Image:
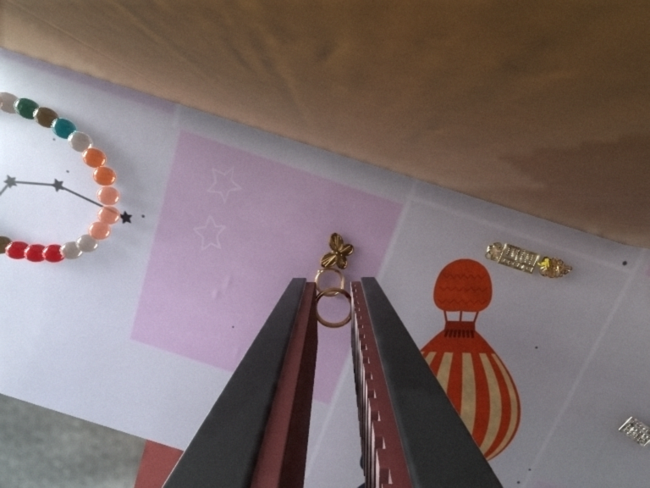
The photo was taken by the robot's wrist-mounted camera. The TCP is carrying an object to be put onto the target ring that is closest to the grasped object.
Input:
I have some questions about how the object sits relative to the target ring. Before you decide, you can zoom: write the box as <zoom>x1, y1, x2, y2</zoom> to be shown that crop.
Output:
<zoom>290, 240, 390, 340</zoom>
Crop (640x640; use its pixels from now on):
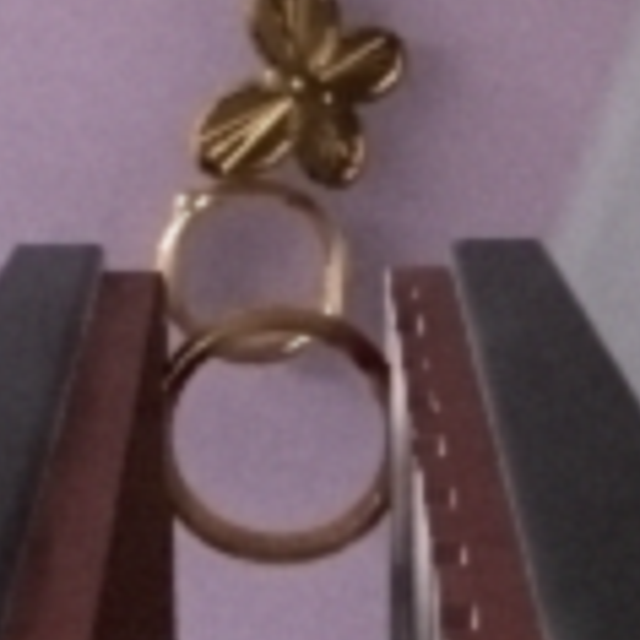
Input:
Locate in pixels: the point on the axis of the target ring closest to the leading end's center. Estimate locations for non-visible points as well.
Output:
(230, 463)
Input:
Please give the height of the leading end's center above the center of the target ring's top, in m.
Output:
0.0332
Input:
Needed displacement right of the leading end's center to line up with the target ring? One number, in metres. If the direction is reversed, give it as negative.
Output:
-0.0026
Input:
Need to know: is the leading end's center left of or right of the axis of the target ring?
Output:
Right
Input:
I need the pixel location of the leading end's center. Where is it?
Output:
(285, 423)
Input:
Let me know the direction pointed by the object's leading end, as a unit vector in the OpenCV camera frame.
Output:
[0.03, -0.15, 0.99]
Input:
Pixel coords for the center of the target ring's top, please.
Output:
(246, 273)
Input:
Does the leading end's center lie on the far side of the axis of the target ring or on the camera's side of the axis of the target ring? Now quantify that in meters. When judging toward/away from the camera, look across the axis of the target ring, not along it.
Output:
0.0022 m to the camera's side
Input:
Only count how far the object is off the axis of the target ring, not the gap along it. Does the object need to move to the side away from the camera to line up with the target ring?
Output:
Yes
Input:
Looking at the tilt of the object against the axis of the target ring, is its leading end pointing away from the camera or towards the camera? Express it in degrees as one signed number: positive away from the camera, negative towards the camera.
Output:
0
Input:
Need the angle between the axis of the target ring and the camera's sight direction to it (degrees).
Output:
16
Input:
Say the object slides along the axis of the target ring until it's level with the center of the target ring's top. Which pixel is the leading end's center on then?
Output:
(287, 243)
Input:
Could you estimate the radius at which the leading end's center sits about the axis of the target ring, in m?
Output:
0.0034
